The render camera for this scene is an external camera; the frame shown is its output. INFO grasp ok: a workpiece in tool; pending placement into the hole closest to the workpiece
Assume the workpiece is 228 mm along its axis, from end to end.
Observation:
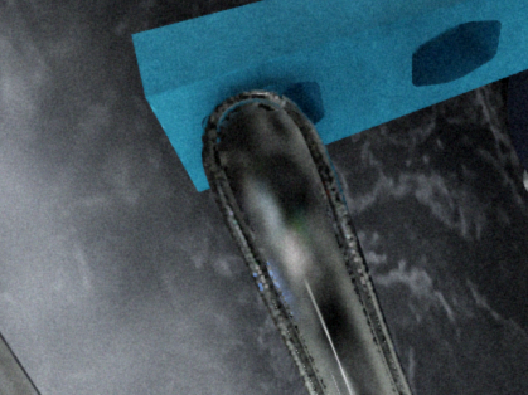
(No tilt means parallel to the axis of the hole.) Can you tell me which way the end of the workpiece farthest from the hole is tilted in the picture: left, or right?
Left
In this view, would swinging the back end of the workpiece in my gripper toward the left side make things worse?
Yes
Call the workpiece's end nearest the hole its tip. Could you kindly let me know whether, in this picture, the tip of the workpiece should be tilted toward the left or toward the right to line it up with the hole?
The tip should be tilted toward the left.
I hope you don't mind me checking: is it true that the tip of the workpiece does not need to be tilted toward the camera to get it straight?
Yes
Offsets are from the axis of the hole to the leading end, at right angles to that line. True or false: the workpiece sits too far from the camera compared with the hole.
False
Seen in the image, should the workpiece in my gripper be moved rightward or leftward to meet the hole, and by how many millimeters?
Rightward, 2.8 mm
